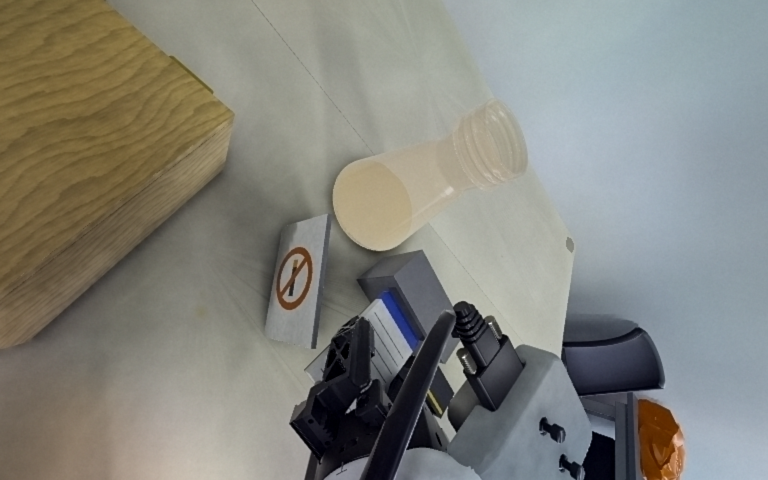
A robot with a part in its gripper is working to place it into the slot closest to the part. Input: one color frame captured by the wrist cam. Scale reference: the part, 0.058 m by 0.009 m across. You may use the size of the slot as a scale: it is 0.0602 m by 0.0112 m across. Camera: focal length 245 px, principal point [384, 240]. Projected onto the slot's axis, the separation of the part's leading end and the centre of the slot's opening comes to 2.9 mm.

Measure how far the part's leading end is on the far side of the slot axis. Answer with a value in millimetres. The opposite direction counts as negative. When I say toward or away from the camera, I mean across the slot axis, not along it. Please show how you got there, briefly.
Leading end at [402, 315], slot at [407, 314]
Gap along the axis ≈ 2.9 mm
Pushed straight in, it lands at [404, 313]
Its miss has a component of 1.3 px further from the camera
Scale that way ≈ 0.54 px/mm
Offset = 1.3 / 0.54 = 2.4 mm
Answer: 2.4
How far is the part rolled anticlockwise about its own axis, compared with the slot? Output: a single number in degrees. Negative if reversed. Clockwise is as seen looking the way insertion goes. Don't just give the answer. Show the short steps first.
Across its leading end, its midline runs from [387, 290] to [416, 339]
Matched to the slot, that would run from [387, 290] to [417, 339]
So it's rolled about 1° clockwise
Answer: -1
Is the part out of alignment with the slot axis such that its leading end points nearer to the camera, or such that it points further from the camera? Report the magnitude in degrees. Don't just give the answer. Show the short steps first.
If it were straight, the part would be seen about 62° from end-on
It's seen about 61° from end-on
Its rear end leans 62 - 61 = 1° nearer to the camera, so its leading end points further from the camera
Answer: 1 deg further
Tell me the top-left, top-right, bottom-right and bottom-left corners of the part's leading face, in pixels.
[384, 290], [390, 290], [419, 340], [413, 339]
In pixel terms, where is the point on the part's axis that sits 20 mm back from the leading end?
[389, 331]
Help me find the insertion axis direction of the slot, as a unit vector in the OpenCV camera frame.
[0.64, -0.48, 0.59]
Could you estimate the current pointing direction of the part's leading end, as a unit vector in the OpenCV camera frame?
[0.62, -0.49, 0.61]
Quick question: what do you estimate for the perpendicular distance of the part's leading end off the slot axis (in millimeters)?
3.9
